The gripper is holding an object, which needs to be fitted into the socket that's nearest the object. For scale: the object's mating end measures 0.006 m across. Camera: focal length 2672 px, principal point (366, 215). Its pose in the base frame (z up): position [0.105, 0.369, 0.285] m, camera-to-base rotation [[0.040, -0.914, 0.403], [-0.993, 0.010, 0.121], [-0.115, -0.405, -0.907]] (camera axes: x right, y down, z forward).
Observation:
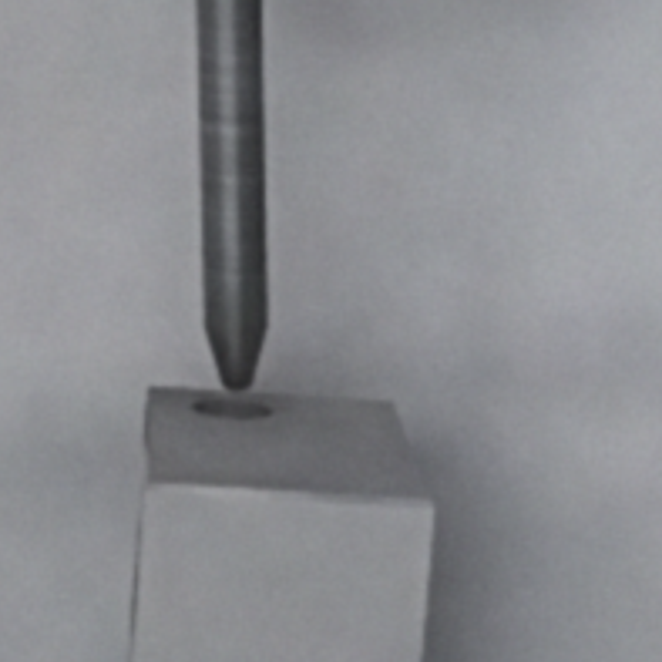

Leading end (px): (237, 388)
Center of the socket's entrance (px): (233, 409)
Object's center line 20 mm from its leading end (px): (232, 177)
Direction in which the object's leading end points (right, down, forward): [0.01, 0.98, 0.18]
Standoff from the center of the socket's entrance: 2 mm
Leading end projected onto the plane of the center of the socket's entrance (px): (236, 405)
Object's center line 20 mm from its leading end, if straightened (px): (253, 176)

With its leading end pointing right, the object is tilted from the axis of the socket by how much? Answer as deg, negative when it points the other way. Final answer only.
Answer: 5

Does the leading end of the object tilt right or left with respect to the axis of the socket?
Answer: Right

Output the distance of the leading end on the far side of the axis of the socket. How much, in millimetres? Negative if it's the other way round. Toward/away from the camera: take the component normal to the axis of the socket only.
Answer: 2

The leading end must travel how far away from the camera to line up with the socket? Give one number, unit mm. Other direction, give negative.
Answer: -2

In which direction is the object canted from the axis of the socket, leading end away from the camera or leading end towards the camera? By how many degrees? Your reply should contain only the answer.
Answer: 2 deg away

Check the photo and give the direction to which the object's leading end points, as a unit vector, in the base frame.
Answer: [-0.82, 0.02, -0.57]

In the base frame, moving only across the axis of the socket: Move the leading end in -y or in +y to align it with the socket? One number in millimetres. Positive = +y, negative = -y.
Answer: 0

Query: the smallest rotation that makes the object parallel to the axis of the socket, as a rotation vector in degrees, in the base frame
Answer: [3, 3, -4]
